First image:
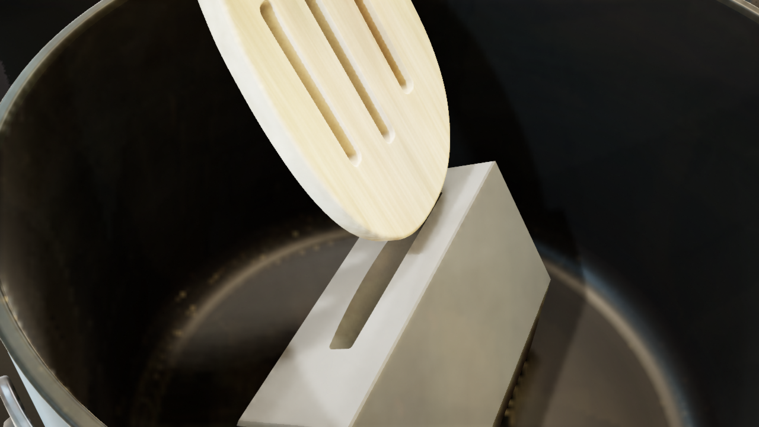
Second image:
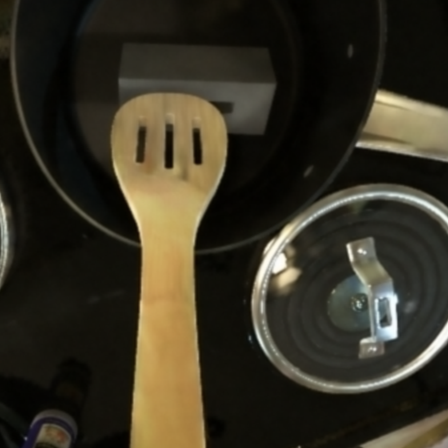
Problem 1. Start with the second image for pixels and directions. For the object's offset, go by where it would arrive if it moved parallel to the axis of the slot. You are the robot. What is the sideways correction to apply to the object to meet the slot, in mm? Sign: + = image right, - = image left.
+9.3 mm
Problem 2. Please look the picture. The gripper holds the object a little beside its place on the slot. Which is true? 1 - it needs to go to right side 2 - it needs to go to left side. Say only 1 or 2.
1
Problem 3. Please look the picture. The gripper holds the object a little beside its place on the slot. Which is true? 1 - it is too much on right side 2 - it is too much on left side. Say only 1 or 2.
2
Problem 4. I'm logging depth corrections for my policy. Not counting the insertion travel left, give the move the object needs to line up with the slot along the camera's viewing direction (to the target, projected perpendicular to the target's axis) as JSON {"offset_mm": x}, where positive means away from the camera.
{"offset_mm": 10.3}
